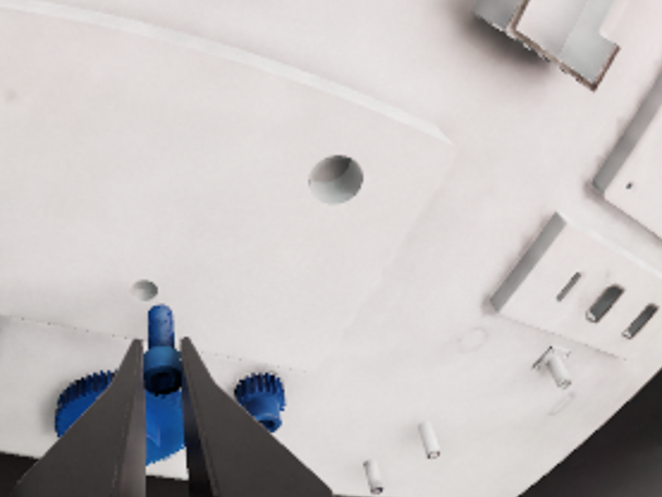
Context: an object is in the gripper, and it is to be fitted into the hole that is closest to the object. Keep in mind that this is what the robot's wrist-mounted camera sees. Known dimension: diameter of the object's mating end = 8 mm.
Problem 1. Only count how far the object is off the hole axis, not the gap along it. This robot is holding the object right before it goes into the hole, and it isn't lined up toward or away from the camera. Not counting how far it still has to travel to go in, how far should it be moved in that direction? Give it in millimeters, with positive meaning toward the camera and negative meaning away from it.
-2.0 mm

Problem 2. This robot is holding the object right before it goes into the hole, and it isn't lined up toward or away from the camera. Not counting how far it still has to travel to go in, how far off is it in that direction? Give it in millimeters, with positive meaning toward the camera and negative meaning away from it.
+2.0 mm
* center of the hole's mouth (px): (144, 290)
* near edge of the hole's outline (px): (144, 280)
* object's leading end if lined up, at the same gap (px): (142, 318)
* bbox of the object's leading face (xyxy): [147, 304, 173, 323]

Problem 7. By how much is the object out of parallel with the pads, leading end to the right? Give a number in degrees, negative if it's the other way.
0

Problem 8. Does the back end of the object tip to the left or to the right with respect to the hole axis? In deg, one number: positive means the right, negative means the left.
2
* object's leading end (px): (160, 313)
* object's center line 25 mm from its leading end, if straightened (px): (159, 373)
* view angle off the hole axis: 40 degrees
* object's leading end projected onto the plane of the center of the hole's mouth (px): (160, 286)
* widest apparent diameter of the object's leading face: 26 px
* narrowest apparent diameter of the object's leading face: 19 px
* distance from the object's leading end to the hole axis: 5.8 mm
